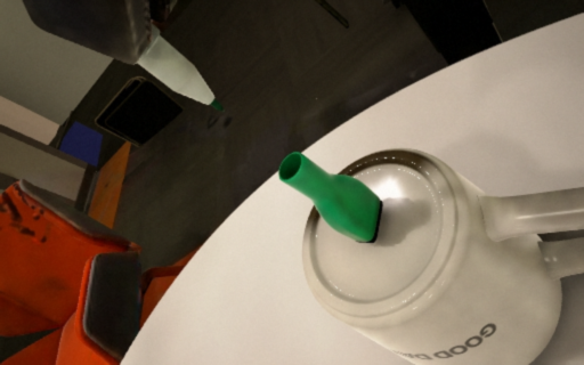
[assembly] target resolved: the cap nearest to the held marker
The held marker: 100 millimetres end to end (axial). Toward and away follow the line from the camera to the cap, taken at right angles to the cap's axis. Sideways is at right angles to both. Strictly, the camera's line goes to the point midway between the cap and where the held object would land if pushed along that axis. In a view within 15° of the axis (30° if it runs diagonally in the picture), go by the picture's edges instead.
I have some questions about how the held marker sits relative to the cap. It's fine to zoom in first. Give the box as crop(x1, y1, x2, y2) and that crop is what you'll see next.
crop(120, 10, 320, 210)
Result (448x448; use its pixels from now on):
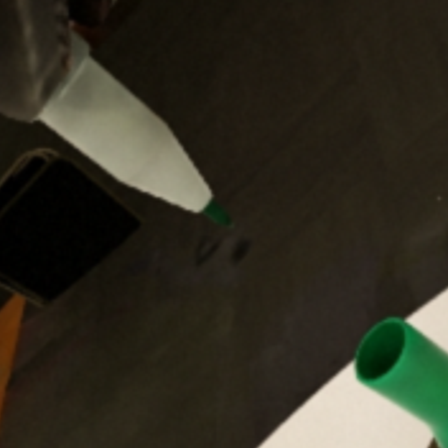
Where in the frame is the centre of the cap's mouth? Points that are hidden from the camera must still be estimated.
(380, 350)
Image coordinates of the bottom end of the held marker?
(234, 228)
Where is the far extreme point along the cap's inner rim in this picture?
(365, 339)
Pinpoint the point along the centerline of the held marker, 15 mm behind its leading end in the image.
(135, 146)
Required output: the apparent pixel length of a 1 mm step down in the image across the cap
7.1
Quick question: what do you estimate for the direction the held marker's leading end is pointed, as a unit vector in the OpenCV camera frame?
[0.64, 0.50, 0.58]
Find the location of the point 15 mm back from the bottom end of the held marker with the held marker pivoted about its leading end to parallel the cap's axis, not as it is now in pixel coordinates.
(131, 155)
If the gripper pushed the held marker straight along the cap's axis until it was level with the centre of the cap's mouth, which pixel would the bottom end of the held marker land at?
(381, 331)
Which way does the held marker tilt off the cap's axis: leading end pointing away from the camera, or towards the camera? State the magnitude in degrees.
2° towards
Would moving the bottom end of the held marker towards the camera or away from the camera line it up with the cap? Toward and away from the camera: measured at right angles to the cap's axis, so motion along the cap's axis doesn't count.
towards
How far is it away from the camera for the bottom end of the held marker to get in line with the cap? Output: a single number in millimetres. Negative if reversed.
-2.5
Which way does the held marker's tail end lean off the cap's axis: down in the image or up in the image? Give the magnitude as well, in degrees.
4° up
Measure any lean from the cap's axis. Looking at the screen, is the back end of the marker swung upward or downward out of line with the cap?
upward
